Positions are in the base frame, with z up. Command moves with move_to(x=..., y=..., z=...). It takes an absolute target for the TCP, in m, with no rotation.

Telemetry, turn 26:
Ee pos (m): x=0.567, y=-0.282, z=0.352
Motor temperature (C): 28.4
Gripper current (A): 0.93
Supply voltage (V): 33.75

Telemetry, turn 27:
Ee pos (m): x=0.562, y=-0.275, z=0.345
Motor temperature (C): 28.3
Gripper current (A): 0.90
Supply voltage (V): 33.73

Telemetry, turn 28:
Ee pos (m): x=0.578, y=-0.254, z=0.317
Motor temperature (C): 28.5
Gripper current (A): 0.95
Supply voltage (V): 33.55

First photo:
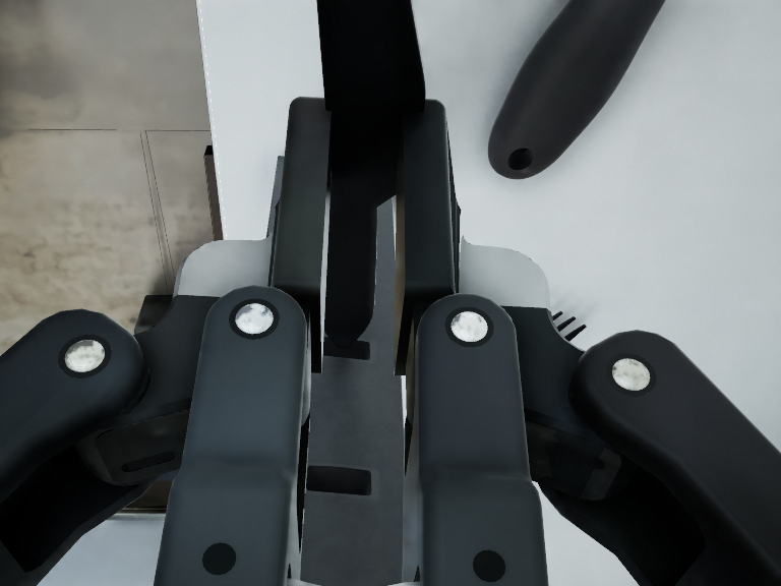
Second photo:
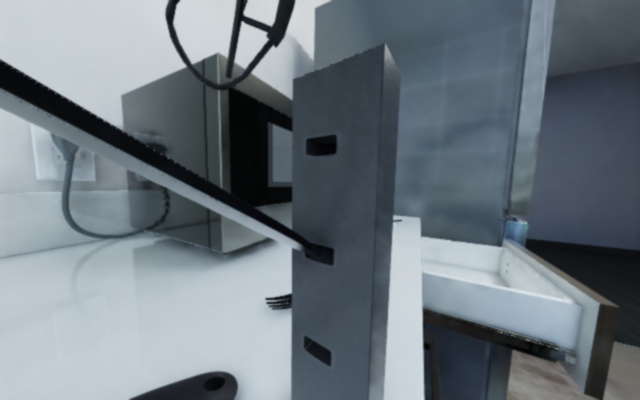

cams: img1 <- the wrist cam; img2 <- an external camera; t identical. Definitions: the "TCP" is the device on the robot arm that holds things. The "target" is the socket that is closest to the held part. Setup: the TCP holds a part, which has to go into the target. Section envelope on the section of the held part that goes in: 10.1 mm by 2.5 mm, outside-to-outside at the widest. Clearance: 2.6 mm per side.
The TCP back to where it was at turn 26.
move_to(x=0.567, y=-0.282, z=0.352)
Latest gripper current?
0.95 A
